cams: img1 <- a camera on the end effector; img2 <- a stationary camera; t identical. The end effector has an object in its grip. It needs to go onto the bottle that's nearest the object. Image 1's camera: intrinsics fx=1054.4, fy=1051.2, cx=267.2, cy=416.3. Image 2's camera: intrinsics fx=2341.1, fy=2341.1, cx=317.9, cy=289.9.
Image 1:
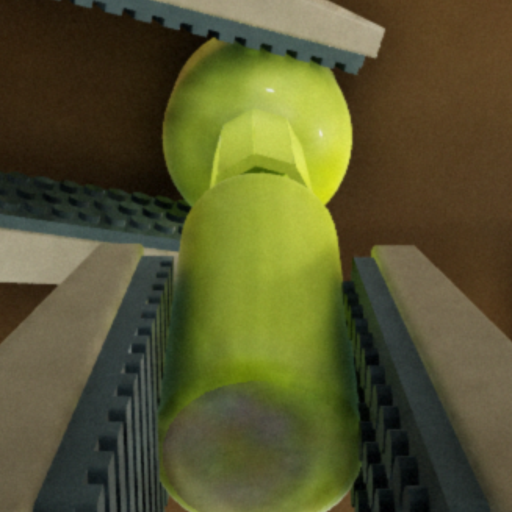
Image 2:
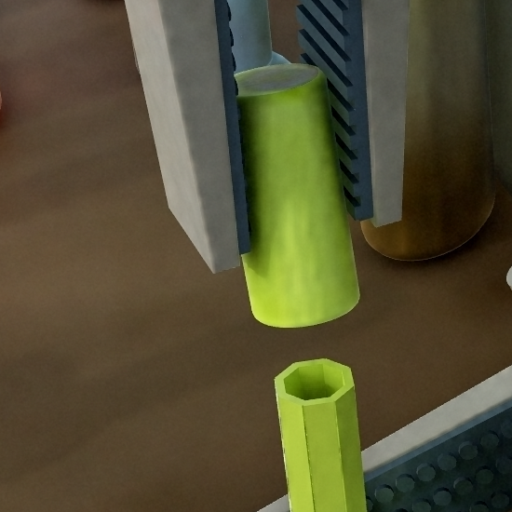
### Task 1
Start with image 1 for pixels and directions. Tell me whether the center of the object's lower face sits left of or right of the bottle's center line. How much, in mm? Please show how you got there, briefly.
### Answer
Leading end at [259, 242], bottle at [260, 207]
Gap along the axis ≈ 13.5 mm
Pushed straight on, it lands at [257, 211]
Its miss has a component of 3.2 px left
Scale that way ≈ 8.39 px/mm
Offset = 3.2 / 8.39 = 0.4 mm
Final answer: 0.4 mm left
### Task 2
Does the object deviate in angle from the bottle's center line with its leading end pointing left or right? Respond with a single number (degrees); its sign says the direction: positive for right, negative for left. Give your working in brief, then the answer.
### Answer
Leading end at [259, 242]
30 mm back along its center line: [257, 408]
If it were straight, that would be at [265, 340]
The difference has a component of 7.1 px left
At about 11.98 px/mm, that's 7.1 / 11.98 = 0.6 mm
Its back end leans asin(0.6 / 30) = 1° that way, so its leading end points right
Final answer: 1
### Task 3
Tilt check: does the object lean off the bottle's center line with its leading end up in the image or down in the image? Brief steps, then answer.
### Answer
Leading end at [259, 242]
30 mm back along its center line: [257, 408]
If it were straight, that would be at [265, 340]
The difference has a component of 71.7 px down in the image
At about 11.04 px/mm, that's 71.7 / 11.04 = 6.5 mm
Its back end leans asin(6.5 / 30) = 13° that way, so its leading end points up in the image
Final answer: up
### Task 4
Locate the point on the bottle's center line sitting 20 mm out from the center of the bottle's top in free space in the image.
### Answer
[264, 254]
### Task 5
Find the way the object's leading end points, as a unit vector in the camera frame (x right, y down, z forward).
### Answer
[0.00, -0.61, 0.80]
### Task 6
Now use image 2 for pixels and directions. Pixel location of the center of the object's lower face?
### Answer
[306, 307]
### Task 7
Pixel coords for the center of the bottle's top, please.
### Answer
[314, 381]
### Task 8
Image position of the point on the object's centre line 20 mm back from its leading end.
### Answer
[285, 185]
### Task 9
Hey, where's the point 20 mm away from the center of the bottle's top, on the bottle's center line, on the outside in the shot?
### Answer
[301, 274]
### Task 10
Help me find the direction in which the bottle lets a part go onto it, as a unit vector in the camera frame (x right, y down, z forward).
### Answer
[0.09, 0.83, 0.55]
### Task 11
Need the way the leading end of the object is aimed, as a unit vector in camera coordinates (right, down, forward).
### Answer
[0.16, 0.92, 0.36]
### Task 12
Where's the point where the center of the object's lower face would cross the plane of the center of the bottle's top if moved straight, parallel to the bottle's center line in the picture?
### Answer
[315, 379]
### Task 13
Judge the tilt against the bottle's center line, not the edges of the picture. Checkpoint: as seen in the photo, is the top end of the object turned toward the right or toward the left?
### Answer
left
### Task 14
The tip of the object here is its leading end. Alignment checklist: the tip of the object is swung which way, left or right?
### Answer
right
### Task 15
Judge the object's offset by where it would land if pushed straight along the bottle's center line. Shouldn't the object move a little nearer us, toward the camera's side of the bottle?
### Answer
Yes
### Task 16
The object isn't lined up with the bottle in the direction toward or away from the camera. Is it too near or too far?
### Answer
Too far
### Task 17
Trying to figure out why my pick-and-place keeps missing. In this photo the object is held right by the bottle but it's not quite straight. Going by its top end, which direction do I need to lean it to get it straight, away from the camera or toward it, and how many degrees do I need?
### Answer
Toward the camera, 12°
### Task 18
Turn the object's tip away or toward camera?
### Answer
away
